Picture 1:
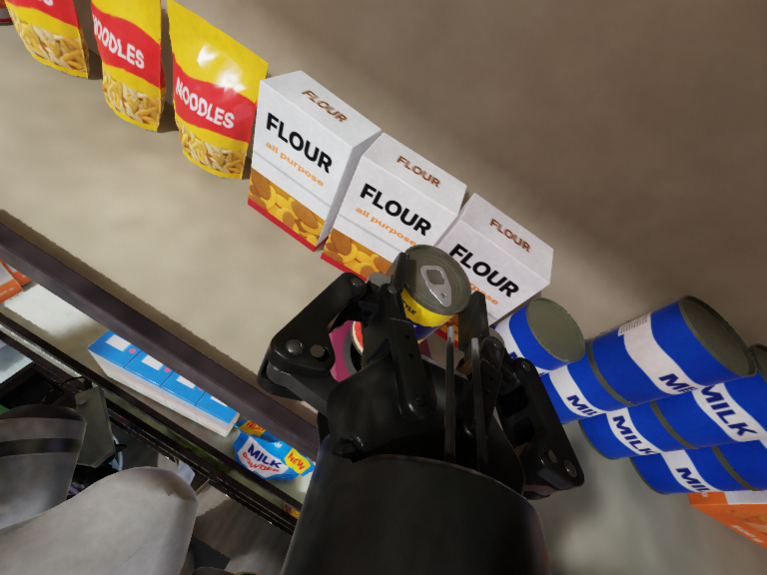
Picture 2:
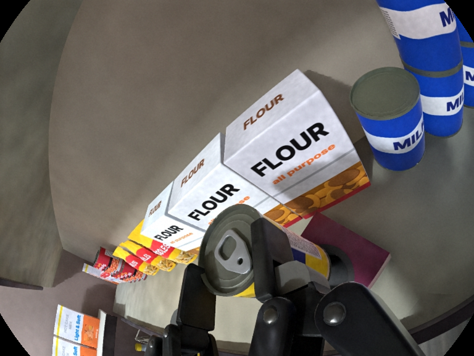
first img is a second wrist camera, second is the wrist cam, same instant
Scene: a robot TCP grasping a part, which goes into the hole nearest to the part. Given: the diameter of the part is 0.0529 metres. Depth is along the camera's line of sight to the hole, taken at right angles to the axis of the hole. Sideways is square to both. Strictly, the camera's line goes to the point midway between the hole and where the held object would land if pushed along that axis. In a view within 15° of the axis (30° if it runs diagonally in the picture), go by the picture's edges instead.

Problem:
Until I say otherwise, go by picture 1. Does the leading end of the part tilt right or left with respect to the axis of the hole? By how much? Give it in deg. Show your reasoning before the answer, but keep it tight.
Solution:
Leading end at x=379, y=335
50 mm back along its center line: x=406, y=308
If it were straight, that would be at x=405, y=307
The difference has a component of 1.1 px right
At about 1.35 px/mm, that's 1.1 / 1.35 = 0.8 mm
Its tail end leans asin(0.8 / 50) = 1° that way, so its leading end points left
Answer: 1° left

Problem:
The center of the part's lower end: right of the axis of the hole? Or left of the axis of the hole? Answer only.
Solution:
Left

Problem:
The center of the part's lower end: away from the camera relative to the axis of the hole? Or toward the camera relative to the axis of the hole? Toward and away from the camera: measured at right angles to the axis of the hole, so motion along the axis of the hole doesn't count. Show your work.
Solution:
Picture 1: leading end at x=379, y=335, hole at x=380, y=354
Picture 2: leading end at x=303, y=271, hole at x=318, y=280
Let g be the gap along the axis, d the offset away from picture 1's camera, and s the offset to the right in picture 1
s ≈ -11.6 mm
In picture 1 it looks 10.6 mm out along the axis: 0.53 g + 0.85 d + 0.03 s = 10.6
In picture 2 it looks -6.5 mm across the axis (down is positive): -0.99 d - 0.16 s = -6.5
Solving: g = 7.1 mm, d = 8.4 mm
Answer: Away
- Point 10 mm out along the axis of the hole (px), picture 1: x=384, y=350
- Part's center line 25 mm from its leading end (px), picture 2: x=289, y=267
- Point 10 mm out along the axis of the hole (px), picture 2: x=313, y=279
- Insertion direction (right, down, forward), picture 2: [0.72, 0.47, 0.52]
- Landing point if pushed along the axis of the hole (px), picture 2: x=307, y=271
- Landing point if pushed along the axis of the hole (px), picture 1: x=376, y=339

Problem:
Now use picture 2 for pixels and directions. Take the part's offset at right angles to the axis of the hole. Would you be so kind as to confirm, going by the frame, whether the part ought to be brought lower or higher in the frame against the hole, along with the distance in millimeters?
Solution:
Lower, 5.9 mm

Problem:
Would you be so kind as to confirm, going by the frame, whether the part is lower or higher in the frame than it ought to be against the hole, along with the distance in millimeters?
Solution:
Higher, 5.9 mm
